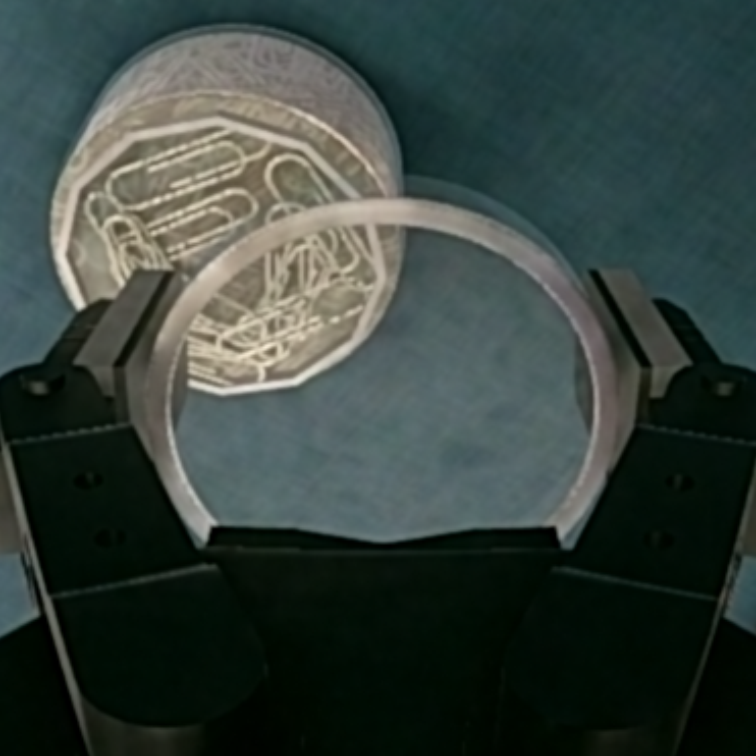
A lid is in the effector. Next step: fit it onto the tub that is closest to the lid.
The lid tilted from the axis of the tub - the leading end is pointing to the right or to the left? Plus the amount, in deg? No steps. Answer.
right, 2°

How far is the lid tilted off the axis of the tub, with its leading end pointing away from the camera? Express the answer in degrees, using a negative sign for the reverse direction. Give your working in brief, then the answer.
If it were straight, the lid would be seen about 40° from end-on
It's seen about 27° from end-on
Its back end leans 40 - 27 = 13° nearer to the camera, so its leading end points further from the camera
Answer: 13

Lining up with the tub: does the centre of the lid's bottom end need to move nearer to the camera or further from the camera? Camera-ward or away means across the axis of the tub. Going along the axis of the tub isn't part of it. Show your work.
Leading end at x=382, y=386, tub at x=218, y=268
Gap along the axis ≈ 29.6 mm
Pushed straight on, it lands at x=381, y=268
Its miss has a component of 17.9 px nearer to the camera
Scale that way ≈ 5.09 px/mm
Offset = 17.9 / 5.09 = 3.5 mm
Answer: further
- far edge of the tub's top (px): x=211, y=393
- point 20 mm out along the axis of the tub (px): x=201, y=343
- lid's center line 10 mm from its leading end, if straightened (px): x=382, y=435
